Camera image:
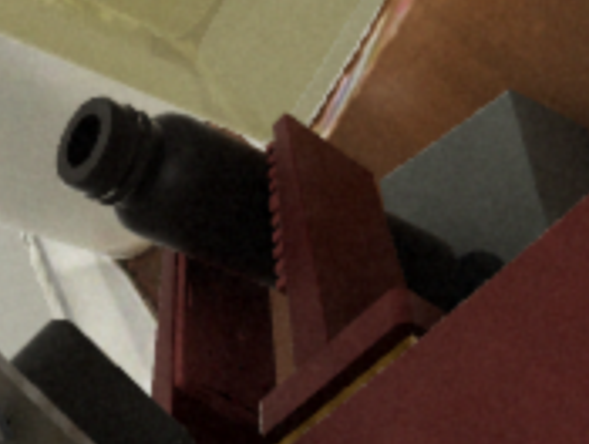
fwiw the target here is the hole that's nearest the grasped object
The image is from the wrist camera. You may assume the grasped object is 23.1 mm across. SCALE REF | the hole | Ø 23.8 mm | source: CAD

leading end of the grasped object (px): (420, 286)
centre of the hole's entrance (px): (471, 303)
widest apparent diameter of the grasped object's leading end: 107 px
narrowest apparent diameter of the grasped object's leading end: 78 px
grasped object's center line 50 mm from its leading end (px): (249, 213)
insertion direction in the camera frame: [0.70, 0.32, 0.64]
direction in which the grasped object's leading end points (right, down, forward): [0.64, 0.38, 0.66]
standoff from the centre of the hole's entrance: 9.2 mm
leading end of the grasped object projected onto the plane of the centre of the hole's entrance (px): (448, 294)
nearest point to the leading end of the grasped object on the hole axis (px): (442, 295)

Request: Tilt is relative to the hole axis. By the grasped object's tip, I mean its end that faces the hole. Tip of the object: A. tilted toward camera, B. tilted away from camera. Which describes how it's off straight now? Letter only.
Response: B

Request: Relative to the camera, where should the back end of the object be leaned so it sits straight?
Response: Away from the camera

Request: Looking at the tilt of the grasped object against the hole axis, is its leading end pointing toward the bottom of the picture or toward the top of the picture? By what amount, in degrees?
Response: down, 4 degrees

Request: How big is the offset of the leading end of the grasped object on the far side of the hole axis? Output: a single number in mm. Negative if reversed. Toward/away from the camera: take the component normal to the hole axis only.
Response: 7.3

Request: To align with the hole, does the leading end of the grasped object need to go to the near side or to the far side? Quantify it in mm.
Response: near side, 7.3 mm
